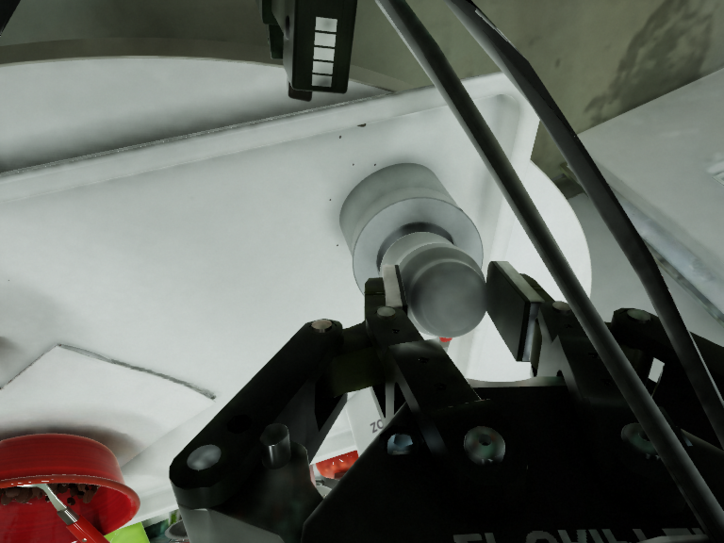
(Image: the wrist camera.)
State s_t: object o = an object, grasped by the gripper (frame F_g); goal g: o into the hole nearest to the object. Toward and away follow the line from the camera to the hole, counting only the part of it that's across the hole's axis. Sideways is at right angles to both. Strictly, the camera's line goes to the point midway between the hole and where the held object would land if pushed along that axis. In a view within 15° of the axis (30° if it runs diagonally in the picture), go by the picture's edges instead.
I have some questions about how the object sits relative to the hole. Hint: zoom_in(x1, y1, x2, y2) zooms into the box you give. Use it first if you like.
zoom_in(270, 130, 550, 410)
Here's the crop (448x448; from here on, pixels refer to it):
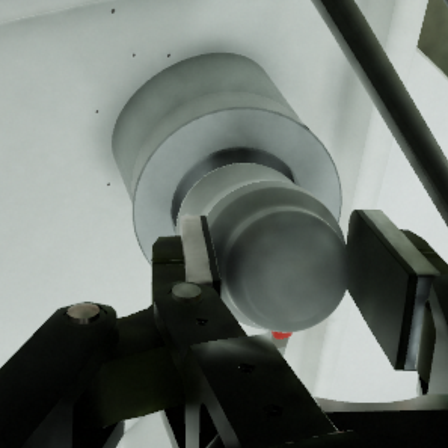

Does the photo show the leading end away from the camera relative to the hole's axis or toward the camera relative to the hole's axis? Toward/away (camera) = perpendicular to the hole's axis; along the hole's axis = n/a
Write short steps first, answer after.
Leading end at [243, 230], hole at [237, 211]
Gap along the axis ≈ 25.4 mm
Pushed straight in, it lands at [232, 203]
Its miss has a component of 9.8 px toward the camera
Scale that way ≈ 2.55 px/mm
Offset = 9.8 / 2.55 = 3.8 mm
Answer: Toward

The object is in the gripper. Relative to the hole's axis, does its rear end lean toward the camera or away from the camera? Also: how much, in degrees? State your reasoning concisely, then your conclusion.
Leading end at [243, 230]
50 mm back along its center line: [273, 258]
If it were straight, that would be at [273, 304]
The difference has a component of 39.9 px toward the camera
At about 3.43 px/mm, that's 39.9 / 3.43 = 11.6 mm
Its rear end leans asin(11.6 / 50) = 13° that way, so its leading end points away from the camera
Answer: 13° toward
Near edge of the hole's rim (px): [213, 152]
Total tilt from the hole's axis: 14°
